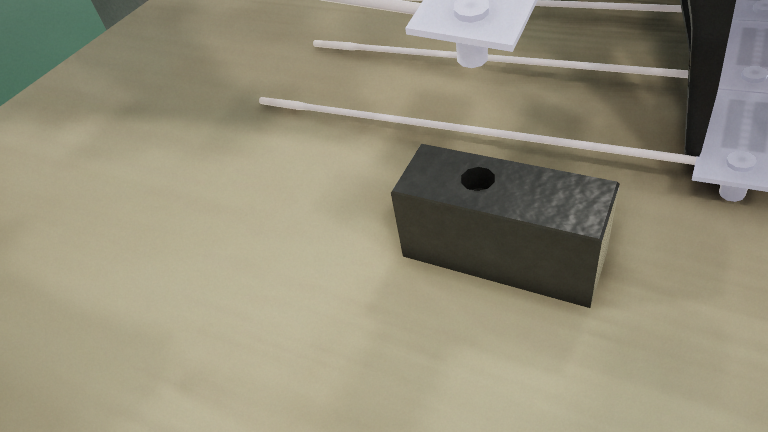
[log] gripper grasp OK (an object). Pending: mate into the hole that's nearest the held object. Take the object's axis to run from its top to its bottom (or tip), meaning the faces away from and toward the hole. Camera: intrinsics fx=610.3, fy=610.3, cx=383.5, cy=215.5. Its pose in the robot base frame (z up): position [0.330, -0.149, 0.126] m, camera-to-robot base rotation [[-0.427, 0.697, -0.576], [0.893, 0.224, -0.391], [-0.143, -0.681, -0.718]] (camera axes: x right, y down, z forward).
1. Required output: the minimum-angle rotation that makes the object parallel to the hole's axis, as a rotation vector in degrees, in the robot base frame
[3, -5, 0]

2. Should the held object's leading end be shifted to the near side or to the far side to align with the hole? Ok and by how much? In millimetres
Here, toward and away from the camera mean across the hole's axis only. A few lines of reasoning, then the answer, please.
Bottom at (472, 57), hole at (477, 178)
Gap along the axis ≈ 33.2 mm
Pushed straight in, it lands at (477, 179)
Its miss has a component of 1.0 px to the near side
Scale that way ≈ 2.92 px/mm
Offset = 1.0 / 2.92 = 0.3 mm
Answer: Far side, 0.3 mm

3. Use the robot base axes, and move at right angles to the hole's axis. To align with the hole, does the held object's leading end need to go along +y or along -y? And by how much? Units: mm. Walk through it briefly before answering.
Move right ≈ 0.0 mm, along [-0.36, 0.93, 0.00]
Move to the far side ≈ 0.3 mm, along [-0.93, -0.36, 0.00]
y: 0.0 × 0.93 + 0.3 × -0.36 = -0.1 mm
Answer: -y, 0.1 mm

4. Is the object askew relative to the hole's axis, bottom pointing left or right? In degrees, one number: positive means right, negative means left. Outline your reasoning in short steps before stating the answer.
Bottom at (472, 57)
10 mm back along its center line: (471, 14)
If it were straight, that would be at (470, 11)
The difference has a component of 1.0 px right
At about 5.48 px/mm, that's 1.0 / 5.48 = 0.2 mm
Its top leans asin(0.2 / 10) = 1° that way, so its bottom points left
Answer: -1

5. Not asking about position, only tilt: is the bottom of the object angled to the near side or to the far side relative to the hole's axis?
Far side

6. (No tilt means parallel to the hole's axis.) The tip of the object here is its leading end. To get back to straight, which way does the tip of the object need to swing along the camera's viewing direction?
Toward the camera

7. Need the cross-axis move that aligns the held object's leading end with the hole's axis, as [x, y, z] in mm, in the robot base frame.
[-0.3, -0.2, 0.0]

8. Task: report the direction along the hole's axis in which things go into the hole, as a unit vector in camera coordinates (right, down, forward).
[0.14, 0.68, 0.72]
